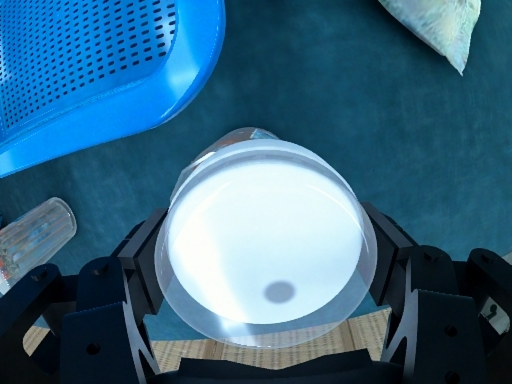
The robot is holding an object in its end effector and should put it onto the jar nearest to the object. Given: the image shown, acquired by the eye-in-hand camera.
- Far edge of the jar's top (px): [221, 267]
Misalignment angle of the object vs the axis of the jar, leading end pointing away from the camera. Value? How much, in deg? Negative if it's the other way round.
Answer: 2
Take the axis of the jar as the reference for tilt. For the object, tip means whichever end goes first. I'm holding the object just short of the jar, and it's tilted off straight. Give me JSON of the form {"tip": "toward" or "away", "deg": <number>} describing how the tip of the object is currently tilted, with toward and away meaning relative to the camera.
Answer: {"tip": "away", "deg": 2}
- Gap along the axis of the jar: 16.9 mm
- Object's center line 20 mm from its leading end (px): [266, 257]
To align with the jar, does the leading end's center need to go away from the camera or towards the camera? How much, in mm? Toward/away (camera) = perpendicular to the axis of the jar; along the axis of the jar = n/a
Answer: 7.6 mm away
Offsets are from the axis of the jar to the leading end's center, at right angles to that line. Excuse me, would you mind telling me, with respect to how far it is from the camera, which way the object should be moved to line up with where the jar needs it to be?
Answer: Farther from the camera
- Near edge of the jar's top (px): [247, 152]
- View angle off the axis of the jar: 28 degrees
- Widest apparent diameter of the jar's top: 131 px
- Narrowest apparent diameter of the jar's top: 115 px
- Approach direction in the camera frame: [0.09, -0.36, 0.93]
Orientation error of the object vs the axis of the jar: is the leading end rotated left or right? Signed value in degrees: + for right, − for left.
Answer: -5
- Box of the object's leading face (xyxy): [176, 138, 349, 293]
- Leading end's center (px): [263, 228]
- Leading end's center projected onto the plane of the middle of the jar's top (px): [266, 209]
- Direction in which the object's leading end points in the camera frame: [-0.01, -0.34, 0.94]
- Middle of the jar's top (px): [232, 216]
